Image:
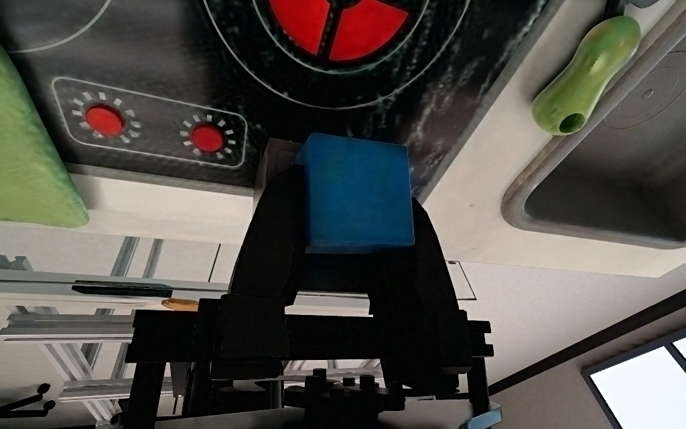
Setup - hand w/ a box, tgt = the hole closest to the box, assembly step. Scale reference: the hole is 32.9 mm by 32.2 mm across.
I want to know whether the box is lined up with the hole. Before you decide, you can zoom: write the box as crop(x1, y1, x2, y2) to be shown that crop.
crop(210, 100, 400, 290)
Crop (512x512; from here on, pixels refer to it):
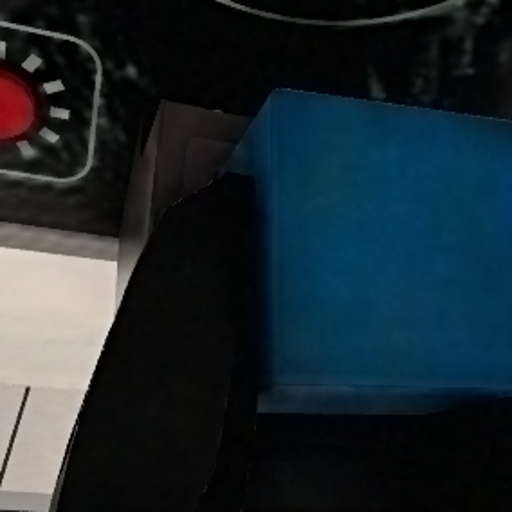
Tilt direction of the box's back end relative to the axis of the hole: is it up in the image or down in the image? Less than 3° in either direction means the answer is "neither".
neither
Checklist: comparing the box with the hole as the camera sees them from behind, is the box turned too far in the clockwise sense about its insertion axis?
No
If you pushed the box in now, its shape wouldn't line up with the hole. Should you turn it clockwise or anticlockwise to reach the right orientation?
Turn it clockwise.
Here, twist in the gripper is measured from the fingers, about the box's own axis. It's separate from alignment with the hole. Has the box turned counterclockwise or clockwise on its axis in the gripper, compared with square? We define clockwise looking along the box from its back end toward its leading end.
counterclockwise
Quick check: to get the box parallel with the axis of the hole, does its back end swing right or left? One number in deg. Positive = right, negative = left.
0.1
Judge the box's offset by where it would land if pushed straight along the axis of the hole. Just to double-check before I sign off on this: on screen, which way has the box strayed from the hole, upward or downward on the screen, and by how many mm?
Downward, 1 mm
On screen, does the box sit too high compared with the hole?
No
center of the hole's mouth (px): [323, 297]
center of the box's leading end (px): [321, 303]
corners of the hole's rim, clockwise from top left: [213, 165], [435, 205], [430, 426], [192, 406]
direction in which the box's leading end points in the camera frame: [-0.36, 0.20, 0.91]
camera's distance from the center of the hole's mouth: 11.6 cm
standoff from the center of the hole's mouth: 2 mm
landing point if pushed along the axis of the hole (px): [316, 306]
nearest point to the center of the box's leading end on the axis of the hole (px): [328, 294]
